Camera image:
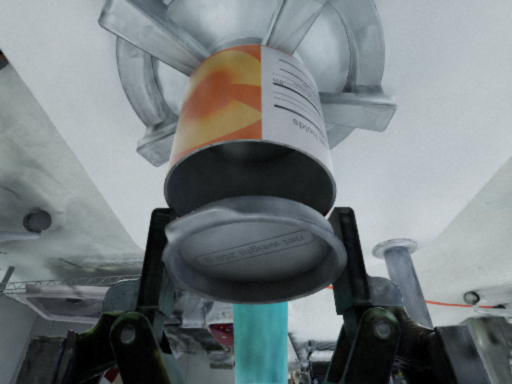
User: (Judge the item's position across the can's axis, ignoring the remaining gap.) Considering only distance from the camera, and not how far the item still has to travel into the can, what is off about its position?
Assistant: It is too far from the camera

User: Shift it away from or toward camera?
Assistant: Toward

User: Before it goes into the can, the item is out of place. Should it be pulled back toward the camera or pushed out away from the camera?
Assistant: Pulled back

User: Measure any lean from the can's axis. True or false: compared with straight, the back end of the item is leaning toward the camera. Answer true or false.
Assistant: true

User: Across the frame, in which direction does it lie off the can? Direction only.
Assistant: right

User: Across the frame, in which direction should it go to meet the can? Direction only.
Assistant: left
